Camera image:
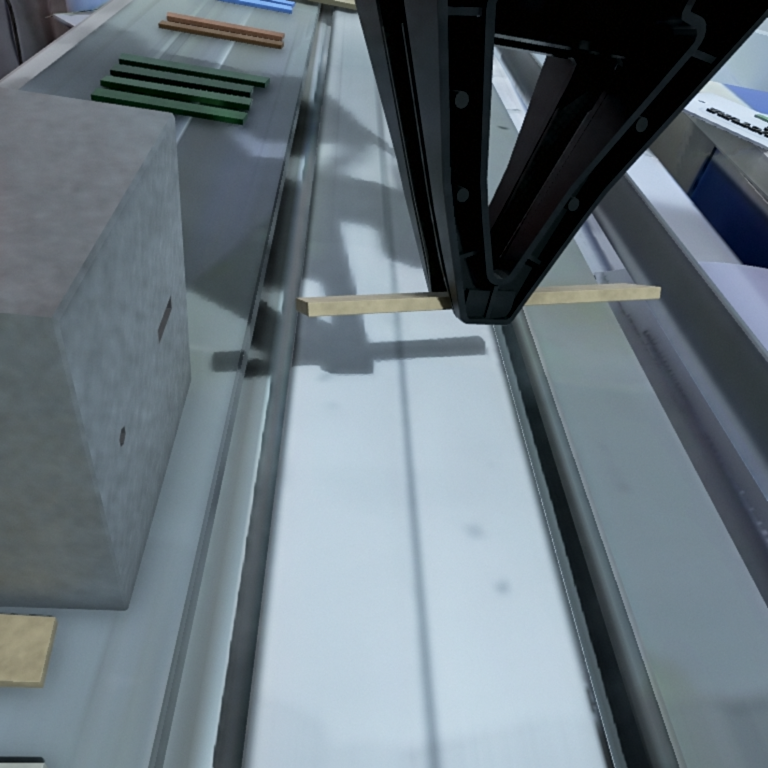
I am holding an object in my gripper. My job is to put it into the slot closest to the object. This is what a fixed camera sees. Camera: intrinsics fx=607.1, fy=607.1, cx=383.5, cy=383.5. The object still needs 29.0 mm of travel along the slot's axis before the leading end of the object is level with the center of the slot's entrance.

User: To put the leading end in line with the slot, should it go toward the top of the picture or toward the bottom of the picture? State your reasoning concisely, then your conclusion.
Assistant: Leading end at (300, 307), slot at (165, 319)
Gap along the axis ≈ 29.0 mm
Pushed straight in, it lands at (163, 292)
Its miss has a component of 26.3 px toward the top of the picture
Scale that way ≈ 4.62 px/mm
Offset = 26.3 / 4.62 = 5.7 mm
Answer: Down
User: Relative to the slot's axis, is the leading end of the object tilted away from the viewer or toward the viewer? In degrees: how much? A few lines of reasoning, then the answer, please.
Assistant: If it were straight, the object would be seen about 90° from end-on
It's seen about 100° from end-on
Its tail end leans 100 - 90 = 10° away from the viewer, so its leading end points toward the viewer
Answer: Toward, 10°
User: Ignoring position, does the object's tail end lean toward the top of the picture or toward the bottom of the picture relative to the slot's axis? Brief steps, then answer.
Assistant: Leading end at (300, 307)
50 mm back along its center line: (502, 297)
If it were straight, that would be at (515, 330)
The difference has a component of 33.2 px toward the top of the picture
At about 4.22 px/mm, that's 33.2 / 4.22 = 7.9 mm
Its tail end leans asin(7.9 / 50) = 9° that way, so its leading end points toward the bottom of the picture
Answer: Up
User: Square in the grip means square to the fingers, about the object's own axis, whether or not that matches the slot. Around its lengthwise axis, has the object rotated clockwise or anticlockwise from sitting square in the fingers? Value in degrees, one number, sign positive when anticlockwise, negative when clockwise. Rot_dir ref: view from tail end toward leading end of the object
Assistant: -14
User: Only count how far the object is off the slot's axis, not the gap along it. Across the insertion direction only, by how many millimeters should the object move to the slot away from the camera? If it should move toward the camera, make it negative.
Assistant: +3.1 mm
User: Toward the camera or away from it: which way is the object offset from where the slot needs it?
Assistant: Toward
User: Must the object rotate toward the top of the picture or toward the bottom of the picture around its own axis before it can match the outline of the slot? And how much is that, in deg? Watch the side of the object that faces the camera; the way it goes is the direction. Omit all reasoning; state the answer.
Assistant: Down, 30°
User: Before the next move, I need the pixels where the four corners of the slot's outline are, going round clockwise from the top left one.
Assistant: (170, 295), (171, 308), (159, 343), (157, 329)
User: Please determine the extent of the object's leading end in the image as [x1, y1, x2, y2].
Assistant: [295, 297, 305, 317]
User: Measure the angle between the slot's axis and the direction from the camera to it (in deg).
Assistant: 78°
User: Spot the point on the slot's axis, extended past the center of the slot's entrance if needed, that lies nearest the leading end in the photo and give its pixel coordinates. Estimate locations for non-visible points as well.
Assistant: (297, 332)
